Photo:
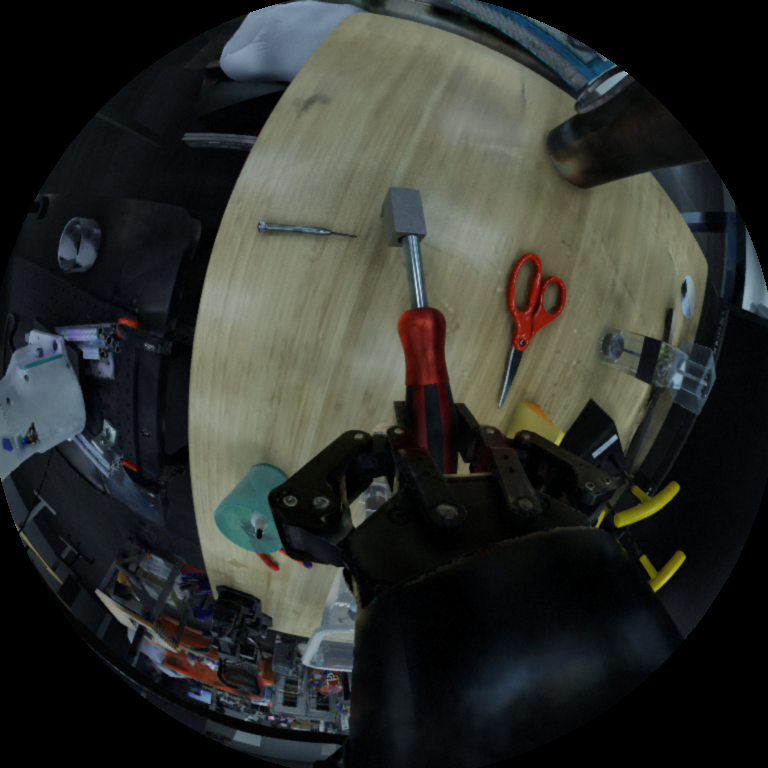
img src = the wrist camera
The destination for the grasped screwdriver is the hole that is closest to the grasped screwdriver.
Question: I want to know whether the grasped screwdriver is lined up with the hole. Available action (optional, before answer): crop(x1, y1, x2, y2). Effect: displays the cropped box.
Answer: crop(360, 220, 460, 320)
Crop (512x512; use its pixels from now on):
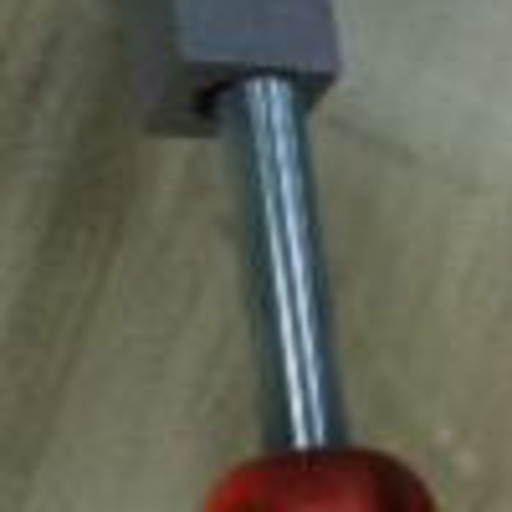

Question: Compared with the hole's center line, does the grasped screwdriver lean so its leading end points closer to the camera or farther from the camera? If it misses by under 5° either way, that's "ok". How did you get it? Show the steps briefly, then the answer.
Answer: If it were straight, the grasped screwdriver would be seen about 61° from end-on
It's seen about 62° from end-on
Its tail end leans 62 - 61 = 1° farther from the camera, so its leading end points closer to the camera
So: ok

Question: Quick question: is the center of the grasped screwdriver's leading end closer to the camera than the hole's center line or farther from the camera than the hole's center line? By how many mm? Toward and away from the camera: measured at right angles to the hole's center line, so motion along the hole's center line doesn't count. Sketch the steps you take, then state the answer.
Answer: Leading end at (258, 96), hole at (235, 101)
Gap along the axis ≈ 3.4 mm
Pushed straight in, it lands at (255, 73)
Its miss has a component of 25.4 px closer to the camera
Scale that way ≈ 3.72 px/mm
Offset = 25.4 / 3.72 = 6.8 mm
So: closer, 6.8 mm

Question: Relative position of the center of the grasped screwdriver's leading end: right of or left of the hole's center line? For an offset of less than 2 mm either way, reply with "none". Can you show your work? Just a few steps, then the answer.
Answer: Leading end at (258, 96), hole at (235, 101)
Gap along the axis ≈ 3.4 mm
Pushed straight in, it lands at (255, 73)
Its miss has a component of 23.2 px right
Scale that way ≈ 7.83 px/mm
Offset = 23.2 / 7.83 = 3.0 mm
So: right
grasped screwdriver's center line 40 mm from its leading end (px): (297, 393)
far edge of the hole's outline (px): (238, 121)
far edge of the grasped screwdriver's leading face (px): (260, 114)
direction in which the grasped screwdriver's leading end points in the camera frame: [-0.09, -0.99, -0.04]
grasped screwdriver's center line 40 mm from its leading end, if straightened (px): (293, 390)
